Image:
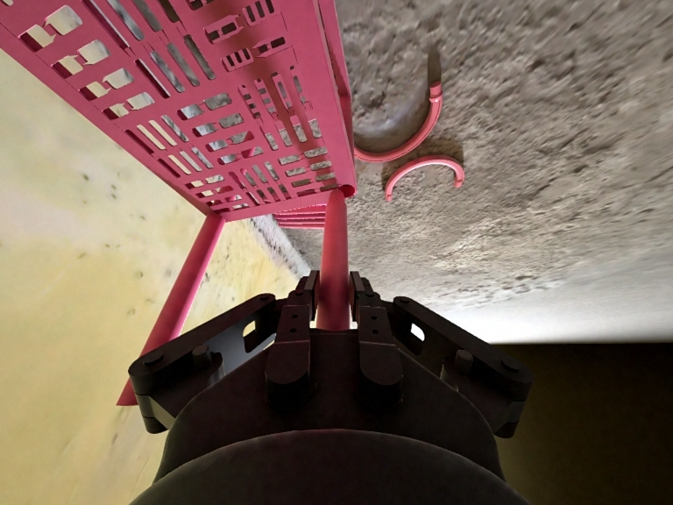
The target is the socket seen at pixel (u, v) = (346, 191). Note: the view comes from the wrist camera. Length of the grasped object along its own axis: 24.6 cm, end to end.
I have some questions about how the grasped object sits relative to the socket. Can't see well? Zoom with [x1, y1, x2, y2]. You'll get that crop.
[290, 170, 390, 270]
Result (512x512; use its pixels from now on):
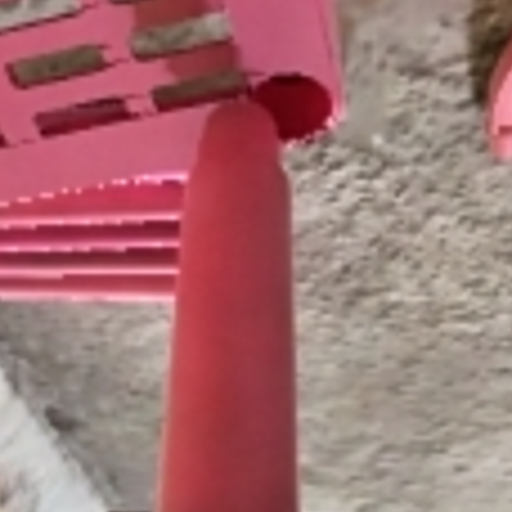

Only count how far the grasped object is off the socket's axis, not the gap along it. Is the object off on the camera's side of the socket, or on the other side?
the other side

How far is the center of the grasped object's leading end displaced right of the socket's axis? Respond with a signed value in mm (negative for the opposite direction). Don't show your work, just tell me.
-12.3

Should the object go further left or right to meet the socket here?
right

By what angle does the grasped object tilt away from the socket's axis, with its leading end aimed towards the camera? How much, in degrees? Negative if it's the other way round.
-9

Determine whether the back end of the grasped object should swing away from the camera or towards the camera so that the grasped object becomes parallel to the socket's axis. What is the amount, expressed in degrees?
Away, 9°

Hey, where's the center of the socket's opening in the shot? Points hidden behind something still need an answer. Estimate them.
(289, 108)

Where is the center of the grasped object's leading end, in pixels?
(239, 132)

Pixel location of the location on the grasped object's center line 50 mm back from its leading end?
(235, 265)

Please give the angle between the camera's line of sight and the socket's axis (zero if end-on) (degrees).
41°

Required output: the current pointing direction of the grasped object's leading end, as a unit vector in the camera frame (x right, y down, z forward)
[0.02, -0.76, 0.65]

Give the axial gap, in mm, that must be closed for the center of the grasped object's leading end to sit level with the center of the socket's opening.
5.0 mm

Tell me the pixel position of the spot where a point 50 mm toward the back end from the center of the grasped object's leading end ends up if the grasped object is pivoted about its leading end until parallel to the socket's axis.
(236, 290)

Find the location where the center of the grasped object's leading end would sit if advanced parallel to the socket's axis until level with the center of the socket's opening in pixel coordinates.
(239, 118)
